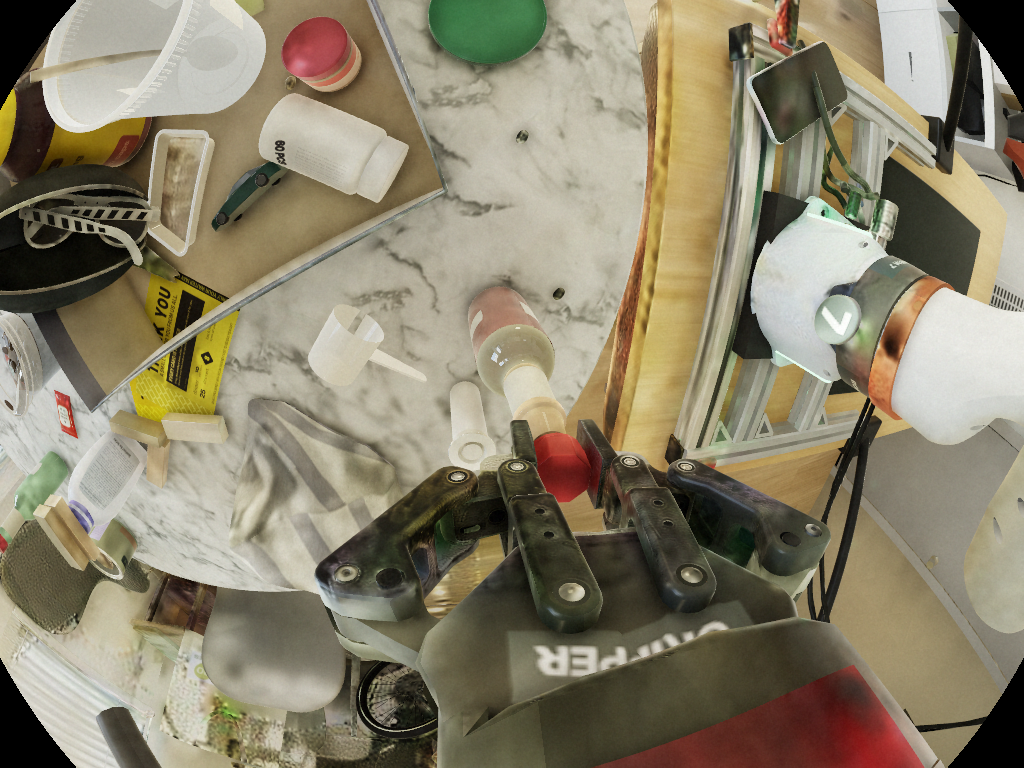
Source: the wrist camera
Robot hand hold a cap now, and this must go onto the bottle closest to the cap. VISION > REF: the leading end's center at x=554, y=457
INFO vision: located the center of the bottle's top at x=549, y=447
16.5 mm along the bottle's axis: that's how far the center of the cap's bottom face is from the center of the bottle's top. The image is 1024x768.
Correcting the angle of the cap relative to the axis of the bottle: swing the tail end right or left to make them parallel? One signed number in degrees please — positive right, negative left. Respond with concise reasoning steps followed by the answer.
Leading end at x=554, y=457
10 mm back along its center line: x=558, y=472
If it were straight, that would be at x=560, y=473
The difference has a component of 1.6 px left
At about 2.61 px/mm, that's 1.6 / 2.61 = 0.6 mm
Its tail end leans asin(0.6 / 10) = 3° that way, so its leading end points right
=> 3
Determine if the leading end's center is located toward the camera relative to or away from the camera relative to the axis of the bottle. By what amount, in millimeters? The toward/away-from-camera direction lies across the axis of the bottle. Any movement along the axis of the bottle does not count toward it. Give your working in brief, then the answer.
Leading end at x=554, y=457, bottle at x=549, y=447
Gap along the axis ≈ 16.5 mm
Pushed straight on, it lands at x=544, y=433
Its miss has a component of 14.4 px toward the camera
Scale that way ≈ 1.72 px/mm
Offset = 14.4 / 1.72 = 8.4 mm
=> Toward, 8.4 mm
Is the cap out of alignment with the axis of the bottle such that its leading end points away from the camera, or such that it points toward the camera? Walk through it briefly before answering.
If it were straight, the cap would be seen about 43° from end-on
It's seen about 37° from end-on
Its tail end leans 43 - 37 = 6° toward the camera, so its leading end points away from the camera
=> Away
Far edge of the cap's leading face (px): x=562, y=478
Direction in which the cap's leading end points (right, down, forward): [-0.08, -0.43, 0.90]
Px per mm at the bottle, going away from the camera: 1.7
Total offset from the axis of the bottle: 8.3 mm
